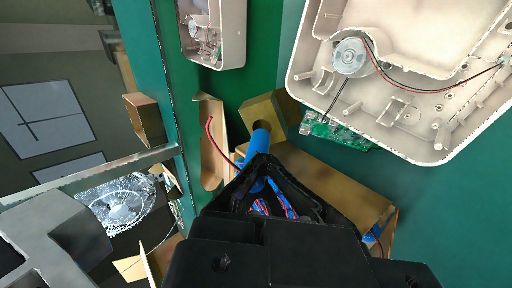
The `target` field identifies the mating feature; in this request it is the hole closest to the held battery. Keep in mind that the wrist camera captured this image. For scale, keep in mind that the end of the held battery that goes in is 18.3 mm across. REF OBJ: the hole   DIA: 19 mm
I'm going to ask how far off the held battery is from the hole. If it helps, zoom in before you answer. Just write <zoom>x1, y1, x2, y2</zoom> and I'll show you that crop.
<zoom>200, 70, 300, 170</zoom>
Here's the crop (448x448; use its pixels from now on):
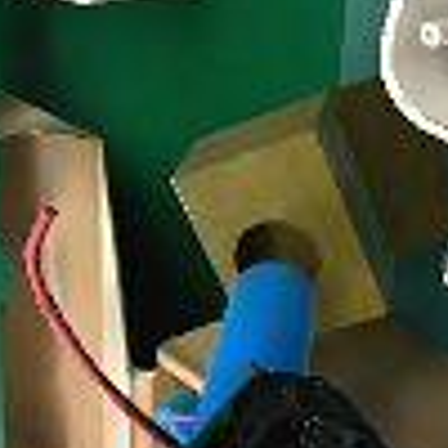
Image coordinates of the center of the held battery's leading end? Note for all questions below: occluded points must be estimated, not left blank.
[273, 298]
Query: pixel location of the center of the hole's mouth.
[277, 260]
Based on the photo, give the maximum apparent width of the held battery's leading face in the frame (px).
85 px
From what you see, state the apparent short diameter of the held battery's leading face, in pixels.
73 px
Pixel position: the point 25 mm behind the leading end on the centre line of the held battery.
[260, 362]
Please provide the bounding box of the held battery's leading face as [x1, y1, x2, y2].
[231, 260, 315, 334]
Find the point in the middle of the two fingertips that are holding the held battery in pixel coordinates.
[276, 440]
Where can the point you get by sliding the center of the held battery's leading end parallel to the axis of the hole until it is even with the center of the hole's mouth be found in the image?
[277, 283]
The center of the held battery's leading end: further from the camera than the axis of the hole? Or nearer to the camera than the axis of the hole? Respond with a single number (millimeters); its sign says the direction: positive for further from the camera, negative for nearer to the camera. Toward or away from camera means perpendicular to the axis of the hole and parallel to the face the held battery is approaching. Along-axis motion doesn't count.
5.5
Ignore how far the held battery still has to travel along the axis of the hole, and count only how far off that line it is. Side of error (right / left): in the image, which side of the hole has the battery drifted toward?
Right
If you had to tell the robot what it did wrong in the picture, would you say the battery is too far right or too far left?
I'd say it's too far right.
